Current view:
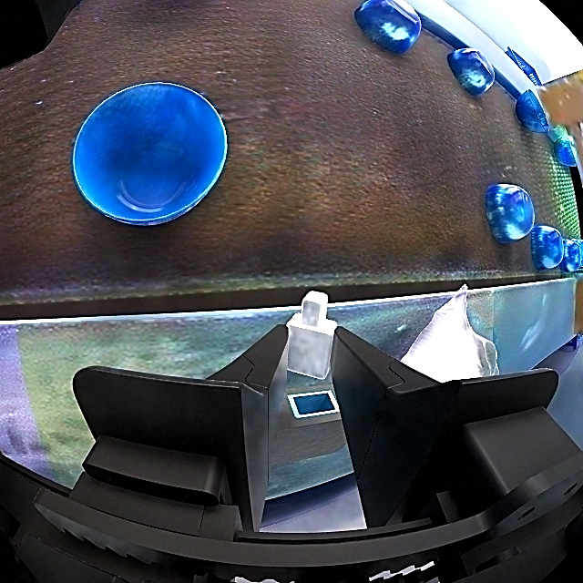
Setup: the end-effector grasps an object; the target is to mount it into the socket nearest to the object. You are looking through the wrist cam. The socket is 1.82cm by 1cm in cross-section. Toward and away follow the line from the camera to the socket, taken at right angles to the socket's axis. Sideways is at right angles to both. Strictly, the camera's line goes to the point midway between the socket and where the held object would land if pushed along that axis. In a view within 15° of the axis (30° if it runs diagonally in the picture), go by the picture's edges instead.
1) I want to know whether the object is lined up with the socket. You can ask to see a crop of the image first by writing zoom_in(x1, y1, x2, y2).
zoom_in(190, 260, 360, 430)
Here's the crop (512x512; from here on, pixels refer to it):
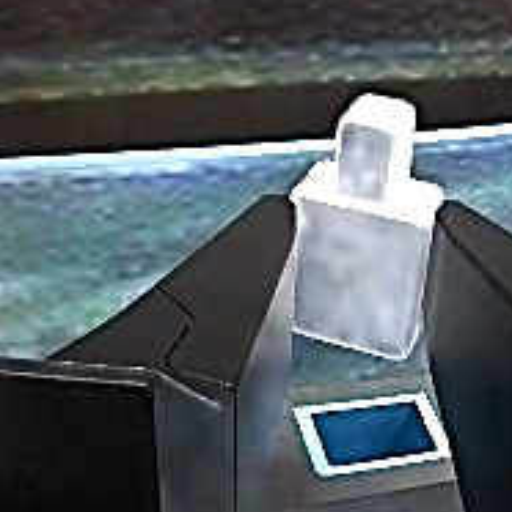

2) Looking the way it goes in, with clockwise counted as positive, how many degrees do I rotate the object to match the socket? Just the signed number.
-41

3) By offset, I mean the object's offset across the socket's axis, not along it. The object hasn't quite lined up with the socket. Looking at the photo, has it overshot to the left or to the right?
It has overshot to the left.

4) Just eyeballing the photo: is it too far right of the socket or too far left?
It's too far left.

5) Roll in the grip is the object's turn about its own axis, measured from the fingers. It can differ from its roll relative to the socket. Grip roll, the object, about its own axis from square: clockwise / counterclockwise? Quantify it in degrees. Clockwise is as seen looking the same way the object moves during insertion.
Clockwise, 23°

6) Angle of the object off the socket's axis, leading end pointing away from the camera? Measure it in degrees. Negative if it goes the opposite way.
-4

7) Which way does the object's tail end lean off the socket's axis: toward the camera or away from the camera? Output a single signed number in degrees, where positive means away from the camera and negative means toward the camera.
+4

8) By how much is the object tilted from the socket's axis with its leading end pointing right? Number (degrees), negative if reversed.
+14

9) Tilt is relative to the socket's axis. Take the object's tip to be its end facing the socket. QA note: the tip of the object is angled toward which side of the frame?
Right

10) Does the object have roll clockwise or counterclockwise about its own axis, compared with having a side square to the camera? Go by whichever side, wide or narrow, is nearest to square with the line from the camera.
Clockwise
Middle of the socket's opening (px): (374, 432)
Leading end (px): (354, 329)
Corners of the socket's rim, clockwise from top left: (309, 412), (415, 400), (439, 450), (329, 467)
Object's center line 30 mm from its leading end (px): (374, 125)
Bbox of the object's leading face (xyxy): [281, 295, 425, 365]
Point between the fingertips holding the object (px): (346, 236)
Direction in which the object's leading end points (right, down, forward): [-0.05, 0.92, 0.39]
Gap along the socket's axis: 21.0 mm
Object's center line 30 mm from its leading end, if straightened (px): (430, 154)
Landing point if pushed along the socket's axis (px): (313, 418)
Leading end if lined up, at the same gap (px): (422, 345)
